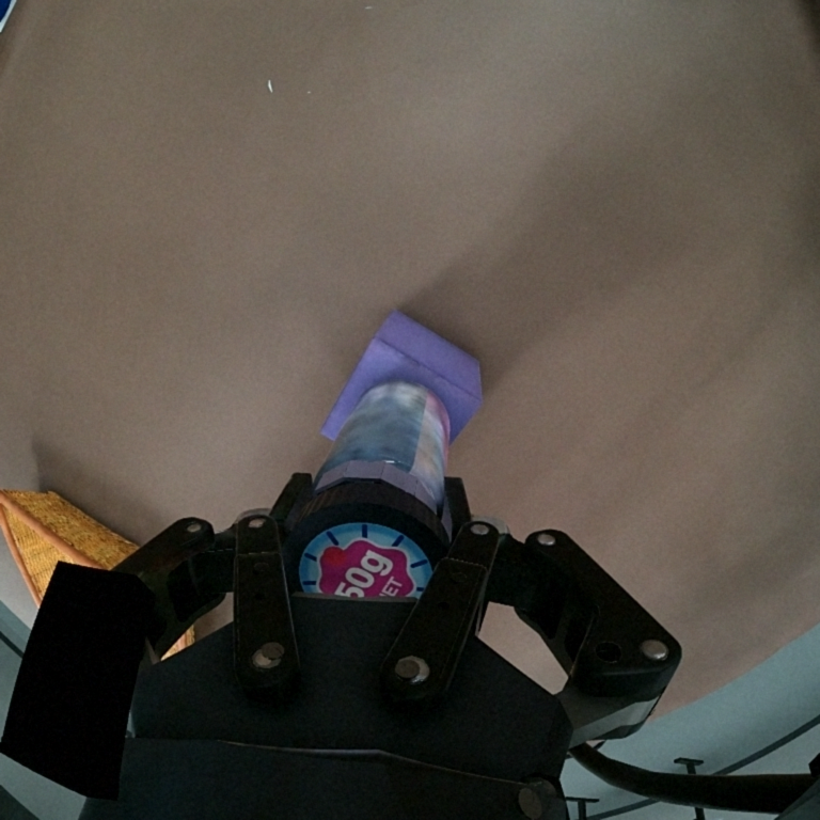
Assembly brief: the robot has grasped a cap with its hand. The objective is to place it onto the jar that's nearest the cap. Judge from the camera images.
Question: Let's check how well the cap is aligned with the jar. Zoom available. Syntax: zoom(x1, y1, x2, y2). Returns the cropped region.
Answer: zoom(260, 460, 500, 700)
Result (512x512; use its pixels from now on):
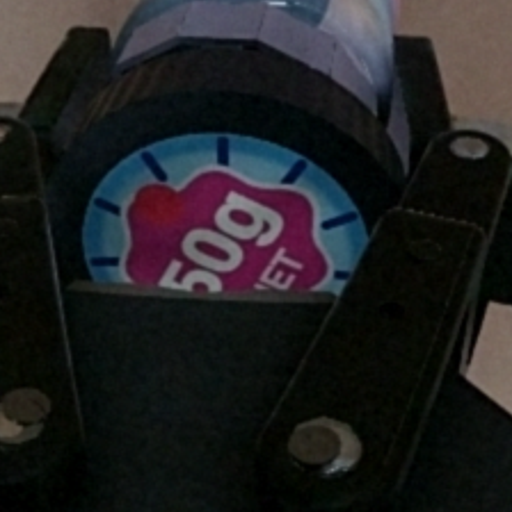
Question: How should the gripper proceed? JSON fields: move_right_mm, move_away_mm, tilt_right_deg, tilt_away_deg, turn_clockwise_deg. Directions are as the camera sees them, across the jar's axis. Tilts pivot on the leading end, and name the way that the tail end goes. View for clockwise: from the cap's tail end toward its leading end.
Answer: {"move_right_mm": -2.3, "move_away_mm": 0.0, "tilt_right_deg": -3, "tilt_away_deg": 14, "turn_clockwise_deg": 0}
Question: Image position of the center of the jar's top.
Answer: (232, 151)
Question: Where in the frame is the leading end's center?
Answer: (232, 204)
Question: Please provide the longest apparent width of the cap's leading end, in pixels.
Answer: 347
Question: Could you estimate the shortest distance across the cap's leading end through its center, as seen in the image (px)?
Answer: 283
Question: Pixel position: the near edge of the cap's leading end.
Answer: (274, 52)
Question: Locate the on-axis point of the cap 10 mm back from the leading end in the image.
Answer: (225, 242)
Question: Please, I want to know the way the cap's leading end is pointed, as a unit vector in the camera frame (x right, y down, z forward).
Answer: [0.01, -0.23, 0.97]
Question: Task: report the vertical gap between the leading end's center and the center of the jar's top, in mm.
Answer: 11.2
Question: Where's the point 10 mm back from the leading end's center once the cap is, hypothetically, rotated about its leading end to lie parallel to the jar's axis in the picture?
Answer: (219, 254)
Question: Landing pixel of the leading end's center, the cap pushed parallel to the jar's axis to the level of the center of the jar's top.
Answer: (246, 155)
